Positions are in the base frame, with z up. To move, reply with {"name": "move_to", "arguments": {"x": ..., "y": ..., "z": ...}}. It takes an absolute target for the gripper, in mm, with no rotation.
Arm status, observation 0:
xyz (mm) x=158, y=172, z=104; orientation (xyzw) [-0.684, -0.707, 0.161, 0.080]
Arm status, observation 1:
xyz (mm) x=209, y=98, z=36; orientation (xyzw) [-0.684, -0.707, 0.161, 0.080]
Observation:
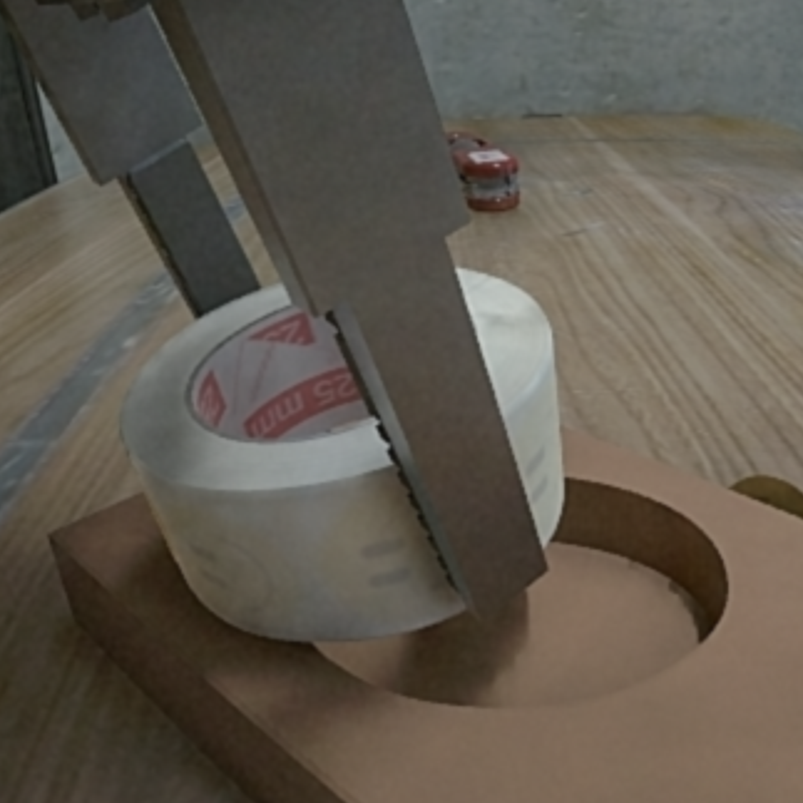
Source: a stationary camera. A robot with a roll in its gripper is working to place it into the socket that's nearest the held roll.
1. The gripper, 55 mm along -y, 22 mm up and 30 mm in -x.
{"name": "move_to", "arguments": {"x": 179, "y": 43, "z": 58}}
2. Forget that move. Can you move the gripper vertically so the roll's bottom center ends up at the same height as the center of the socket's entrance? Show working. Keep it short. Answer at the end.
Now at x=209, y=98, z=36
Move by x=0, y=0, z=-8
x: 209 + 0 = 209
y: 98 + 0 = 98
z: 36 - 8 = 28
So: {"name": "move_to", "arguments": {"x": 209, "y": 98, "z": 28}}
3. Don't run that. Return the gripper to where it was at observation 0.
{"name": "move_to", "arguments": {"x": 158, "y": 172, "z": 104}}
